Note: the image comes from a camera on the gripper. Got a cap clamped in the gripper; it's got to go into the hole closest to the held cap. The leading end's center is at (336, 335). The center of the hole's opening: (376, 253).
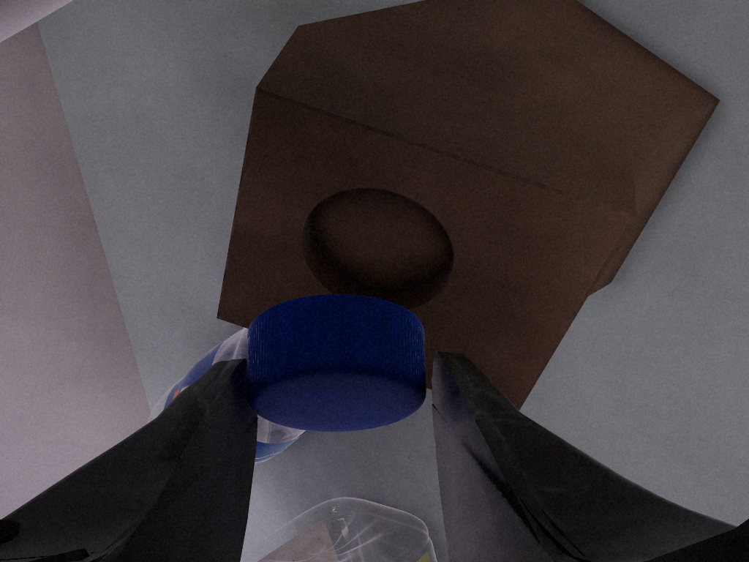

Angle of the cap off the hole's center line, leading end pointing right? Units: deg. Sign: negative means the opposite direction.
-18

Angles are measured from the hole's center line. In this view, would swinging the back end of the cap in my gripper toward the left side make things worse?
No

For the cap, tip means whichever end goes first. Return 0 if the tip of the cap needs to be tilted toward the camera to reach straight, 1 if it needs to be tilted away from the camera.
1

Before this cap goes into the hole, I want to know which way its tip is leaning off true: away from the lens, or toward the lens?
Toward the lens

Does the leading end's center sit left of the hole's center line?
yes

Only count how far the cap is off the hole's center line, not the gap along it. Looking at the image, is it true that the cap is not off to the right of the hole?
Yes

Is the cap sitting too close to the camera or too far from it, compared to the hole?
Too close

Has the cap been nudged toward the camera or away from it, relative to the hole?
Toward it

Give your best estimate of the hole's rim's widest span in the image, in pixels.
155 px

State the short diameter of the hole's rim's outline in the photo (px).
119 px

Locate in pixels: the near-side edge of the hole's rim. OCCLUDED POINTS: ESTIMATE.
(397, 193)

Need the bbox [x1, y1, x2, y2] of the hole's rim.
[301, 188, 453, 311]

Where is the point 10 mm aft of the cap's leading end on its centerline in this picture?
(336, 389)

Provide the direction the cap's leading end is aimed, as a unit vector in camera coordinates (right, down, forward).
[-0.03, -0.87, 0.49]

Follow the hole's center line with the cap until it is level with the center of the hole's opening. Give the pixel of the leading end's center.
(376, 221)

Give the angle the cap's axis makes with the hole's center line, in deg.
25°
